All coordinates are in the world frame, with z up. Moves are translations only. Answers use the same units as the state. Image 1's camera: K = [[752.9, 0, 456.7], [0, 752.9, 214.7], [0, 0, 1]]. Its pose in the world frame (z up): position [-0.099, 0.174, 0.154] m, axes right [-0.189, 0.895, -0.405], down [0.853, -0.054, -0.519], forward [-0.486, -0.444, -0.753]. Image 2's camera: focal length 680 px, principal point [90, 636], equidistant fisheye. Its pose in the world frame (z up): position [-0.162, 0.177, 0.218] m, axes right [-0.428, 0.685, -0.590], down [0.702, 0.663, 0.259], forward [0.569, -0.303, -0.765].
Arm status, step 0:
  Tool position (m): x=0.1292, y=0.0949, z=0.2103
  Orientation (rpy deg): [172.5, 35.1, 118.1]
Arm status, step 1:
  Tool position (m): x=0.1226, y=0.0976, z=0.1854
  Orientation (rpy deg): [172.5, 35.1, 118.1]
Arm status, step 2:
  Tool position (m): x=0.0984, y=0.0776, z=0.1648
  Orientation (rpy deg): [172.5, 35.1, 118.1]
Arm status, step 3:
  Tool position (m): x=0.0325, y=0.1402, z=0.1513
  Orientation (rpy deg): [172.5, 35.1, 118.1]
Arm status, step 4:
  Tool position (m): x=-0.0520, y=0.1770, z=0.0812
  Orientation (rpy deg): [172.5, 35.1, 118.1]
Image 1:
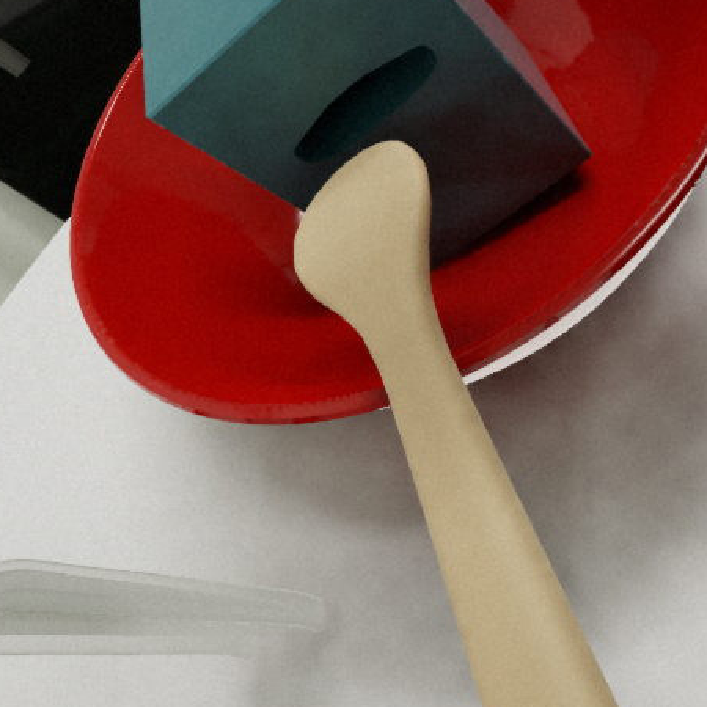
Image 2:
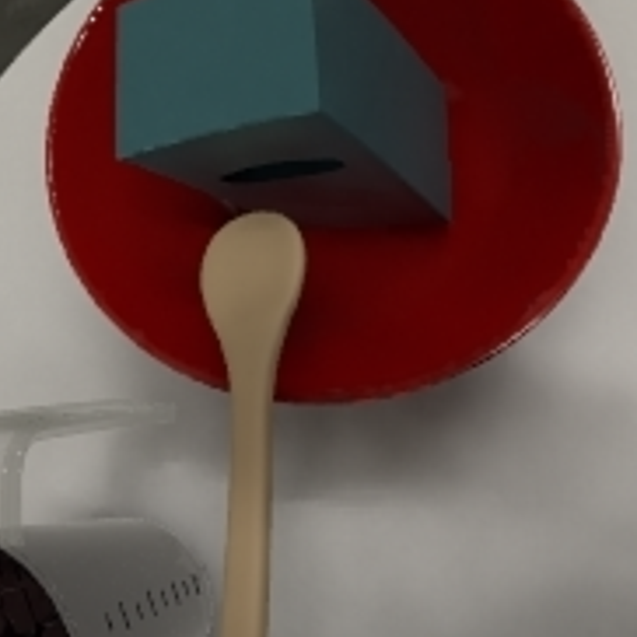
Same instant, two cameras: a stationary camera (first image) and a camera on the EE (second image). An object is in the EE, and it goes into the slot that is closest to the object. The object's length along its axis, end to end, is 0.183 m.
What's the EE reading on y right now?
0.1770 m
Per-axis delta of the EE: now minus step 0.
x=-0.1812, y=0.0821, z=-0.1291
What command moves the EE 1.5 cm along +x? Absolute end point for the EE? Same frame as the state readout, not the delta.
x=-0.0370, y=0.1770, z=0.0812
